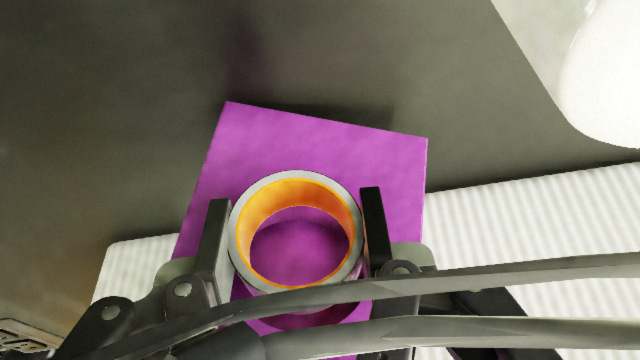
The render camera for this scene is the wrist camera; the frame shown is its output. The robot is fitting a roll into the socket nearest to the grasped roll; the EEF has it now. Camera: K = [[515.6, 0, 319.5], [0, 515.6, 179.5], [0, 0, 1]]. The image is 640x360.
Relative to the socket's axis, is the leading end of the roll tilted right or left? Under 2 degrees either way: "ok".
right
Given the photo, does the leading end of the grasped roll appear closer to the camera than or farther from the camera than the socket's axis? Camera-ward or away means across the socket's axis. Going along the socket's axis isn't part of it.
farther
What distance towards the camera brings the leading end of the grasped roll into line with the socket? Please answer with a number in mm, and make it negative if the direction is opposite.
3.1
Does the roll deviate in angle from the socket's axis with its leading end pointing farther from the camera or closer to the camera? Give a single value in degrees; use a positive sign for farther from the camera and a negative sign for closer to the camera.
7
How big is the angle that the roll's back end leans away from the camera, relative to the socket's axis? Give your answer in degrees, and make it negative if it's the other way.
-7
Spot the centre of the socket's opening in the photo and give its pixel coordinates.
[300, 263]
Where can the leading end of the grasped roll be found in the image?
[300, 252]
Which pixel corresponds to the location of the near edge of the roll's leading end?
[291, 315]
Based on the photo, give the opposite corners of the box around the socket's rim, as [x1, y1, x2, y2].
[229, 203, 369, 332]
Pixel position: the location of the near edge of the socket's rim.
[290, 333]
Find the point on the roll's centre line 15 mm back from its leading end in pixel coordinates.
[298, 238]
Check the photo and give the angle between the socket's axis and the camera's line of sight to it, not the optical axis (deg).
23
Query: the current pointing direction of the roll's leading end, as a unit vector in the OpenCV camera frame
[0.00, 0.44, 0.90]
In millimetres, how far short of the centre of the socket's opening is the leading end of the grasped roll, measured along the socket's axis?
3.4 mm
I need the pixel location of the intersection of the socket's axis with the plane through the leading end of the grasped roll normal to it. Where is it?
[301, 260]
